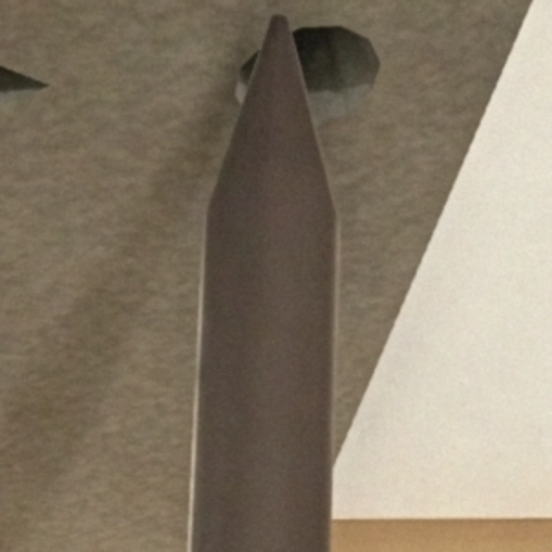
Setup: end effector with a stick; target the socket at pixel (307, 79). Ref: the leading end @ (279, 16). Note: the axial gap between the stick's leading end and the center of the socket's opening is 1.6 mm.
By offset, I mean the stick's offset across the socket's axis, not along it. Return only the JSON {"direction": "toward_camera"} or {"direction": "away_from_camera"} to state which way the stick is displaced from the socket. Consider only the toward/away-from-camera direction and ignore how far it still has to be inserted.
{"direction": "toward_camera"}

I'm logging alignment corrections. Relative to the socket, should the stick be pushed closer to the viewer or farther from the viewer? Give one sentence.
It should be pushed farther from the viewer.

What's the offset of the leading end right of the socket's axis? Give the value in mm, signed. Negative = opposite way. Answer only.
-1.1

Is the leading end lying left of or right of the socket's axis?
left

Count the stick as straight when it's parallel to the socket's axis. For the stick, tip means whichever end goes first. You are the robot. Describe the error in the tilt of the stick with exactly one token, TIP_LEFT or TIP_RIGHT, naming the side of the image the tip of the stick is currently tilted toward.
TIP_RIGHT

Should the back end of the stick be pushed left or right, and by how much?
Right, 11°
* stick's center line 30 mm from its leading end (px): (262, 453)
